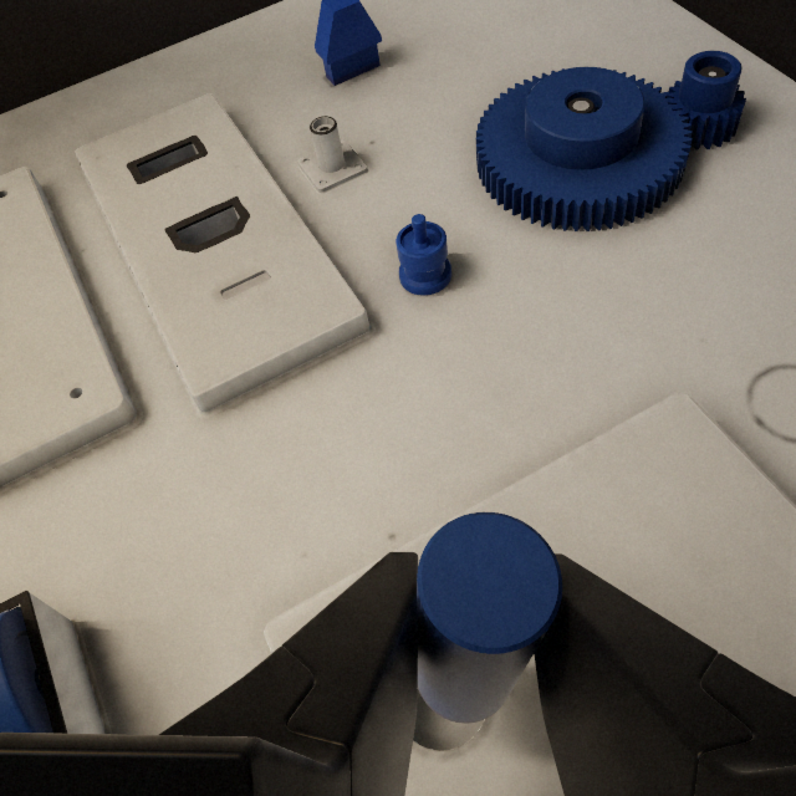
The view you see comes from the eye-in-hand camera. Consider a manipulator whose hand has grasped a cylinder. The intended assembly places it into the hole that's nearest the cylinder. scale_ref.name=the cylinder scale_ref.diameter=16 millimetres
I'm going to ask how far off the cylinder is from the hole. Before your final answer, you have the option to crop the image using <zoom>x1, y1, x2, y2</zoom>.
<zoom>270, 446, 620, 796</zoom>
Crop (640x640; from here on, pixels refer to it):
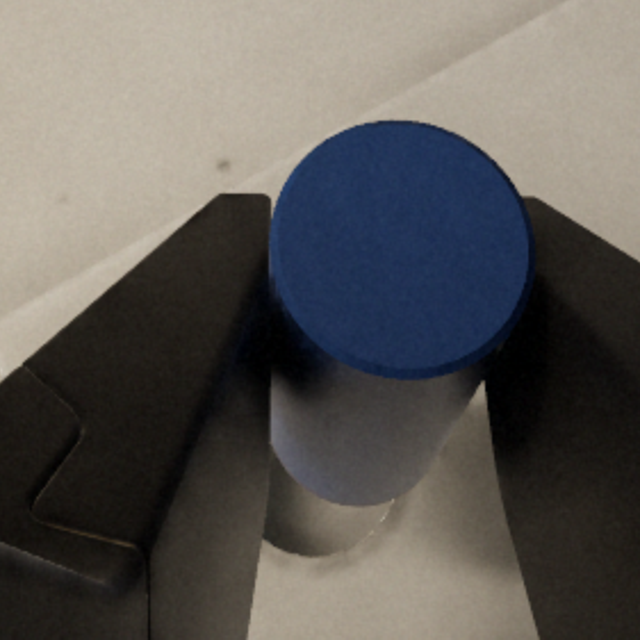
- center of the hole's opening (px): (313, 466)
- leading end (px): (354, 411)
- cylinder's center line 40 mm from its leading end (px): (391, 284)
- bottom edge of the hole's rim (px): (316, 556)
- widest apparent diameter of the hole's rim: 174 px
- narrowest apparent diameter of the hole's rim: 164 px
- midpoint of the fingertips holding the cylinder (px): (353, 262)
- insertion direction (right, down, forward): [0.11, 0.55, 0.83]
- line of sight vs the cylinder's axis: 12 degrees
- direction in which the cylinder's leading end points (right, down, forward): [0.01, 0.51, 0.86]
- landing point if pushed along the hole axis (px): (363, 462)
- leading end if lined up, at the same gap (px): (298, 416)
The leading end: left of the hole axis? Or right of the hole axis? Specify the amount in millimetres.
right, 5.0 mm
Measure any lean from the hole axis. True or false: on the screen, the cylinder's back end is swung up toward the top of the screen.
False
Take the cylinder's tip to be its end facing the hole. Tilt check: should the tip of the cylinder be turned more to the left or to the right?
right
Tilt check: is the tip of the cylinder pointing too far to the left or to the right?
left
